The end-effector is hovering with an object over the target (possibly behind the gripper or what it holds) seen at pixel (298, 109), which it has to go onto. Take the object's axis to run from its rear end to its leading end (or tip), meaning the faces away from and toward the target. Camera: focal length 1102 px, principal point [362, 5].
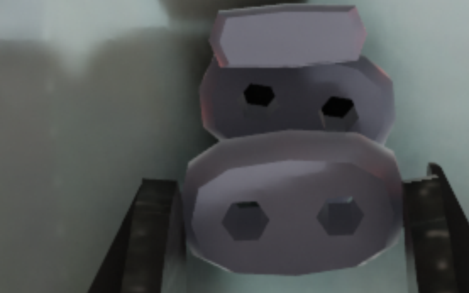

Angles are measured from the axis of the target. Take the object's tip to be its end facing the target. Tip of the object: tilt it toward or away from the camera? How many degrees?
Away, 7°
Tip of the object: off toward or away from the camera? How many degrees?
Toward, 7°
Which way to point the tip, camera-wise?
Away from the camera.
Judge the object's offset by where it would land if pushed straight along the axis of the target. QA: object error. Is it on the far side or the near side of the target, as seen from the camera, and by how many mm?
Far side, 5.3 mm
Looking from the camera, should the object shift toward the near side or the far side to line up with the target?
Near side
